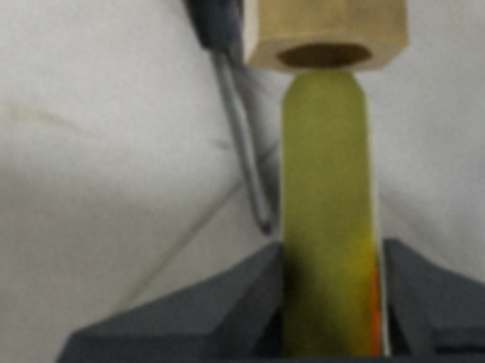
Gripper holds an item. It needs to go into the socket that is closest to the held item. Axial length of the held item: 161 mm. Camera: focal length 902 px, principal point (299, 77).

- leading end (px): (324, 75)
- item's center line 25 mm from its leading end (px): (327, 189)
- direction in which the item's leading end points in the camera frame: [-0.02, -0.94, 0.33]
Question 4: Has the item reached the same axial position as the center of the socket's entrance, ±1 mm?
no
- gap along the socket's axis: 5.1 mm
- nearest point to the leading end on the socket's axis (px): (324, 78)
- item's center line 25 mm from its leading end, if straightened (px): (328, 191)
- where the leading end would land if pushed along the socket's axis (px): (323, 53)
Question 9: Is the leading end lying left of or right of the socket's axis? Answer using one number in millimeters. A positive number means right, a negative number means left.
0.0
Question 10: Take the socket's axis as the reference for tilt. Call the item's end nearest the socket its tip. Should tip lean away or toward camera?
toward
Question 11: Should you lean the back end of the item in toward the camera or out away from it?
away
